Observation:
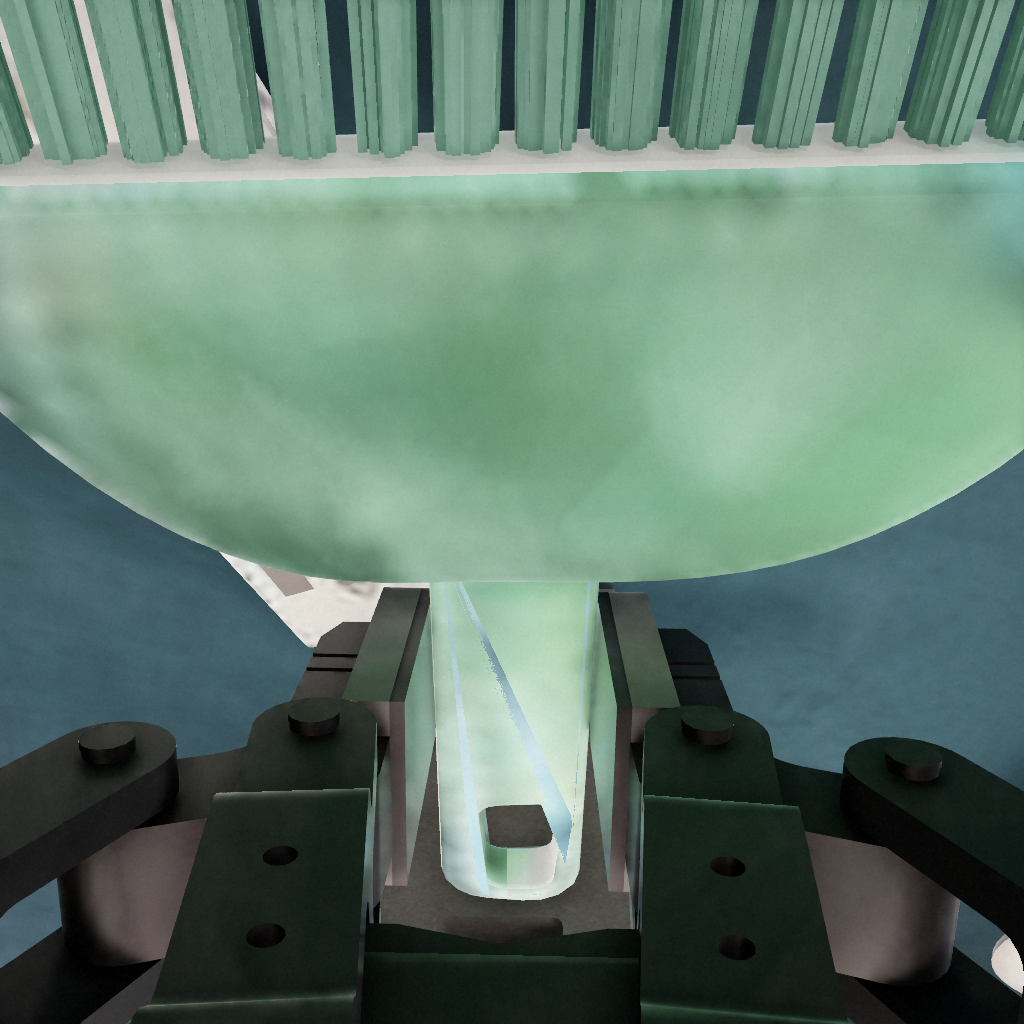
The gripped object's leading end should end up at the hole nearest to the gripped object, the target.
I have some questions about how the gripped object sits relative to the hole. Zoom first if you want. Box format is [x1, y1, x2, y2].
[230, 534, 720, 1024]
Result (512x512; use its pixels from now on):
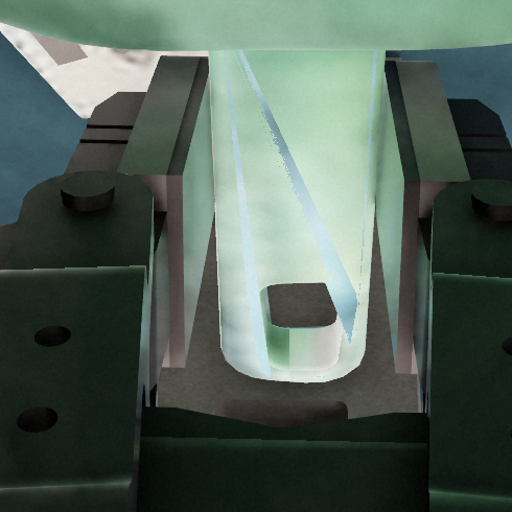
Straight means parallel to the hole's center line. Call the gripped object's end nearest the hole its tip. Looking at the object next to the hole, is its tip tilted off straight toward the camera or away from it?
Its tip is tilted off toward the camera.
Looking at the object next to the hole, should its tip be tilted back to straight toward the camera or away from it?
Its tip should be tilted back away from the camera.
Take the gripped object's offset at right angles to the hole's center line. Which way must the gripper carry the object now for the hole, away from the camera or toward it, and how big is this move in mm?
Toward the camera, 1.4 mm.
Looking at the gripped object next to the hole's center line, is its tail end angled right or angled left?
right
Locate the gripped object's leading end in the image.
[295, 360]
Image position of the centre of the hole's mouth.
[280, 427]
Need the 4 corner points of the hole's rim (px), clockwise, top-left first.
[214, 399], [347, 400], [348, 457], [210, 455]
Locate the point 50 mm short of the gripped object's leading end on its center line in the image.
[299, 152]
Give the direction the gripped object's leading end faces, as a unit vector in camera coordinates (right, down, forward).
[-0.01, 0.75, 0.66]
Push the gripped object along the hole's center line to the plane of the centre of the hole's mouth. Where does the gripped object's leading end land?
[297, 418]
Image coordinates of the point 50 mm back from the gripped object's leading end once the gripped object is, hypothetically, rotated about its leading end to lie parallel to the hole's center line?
[287, 169]
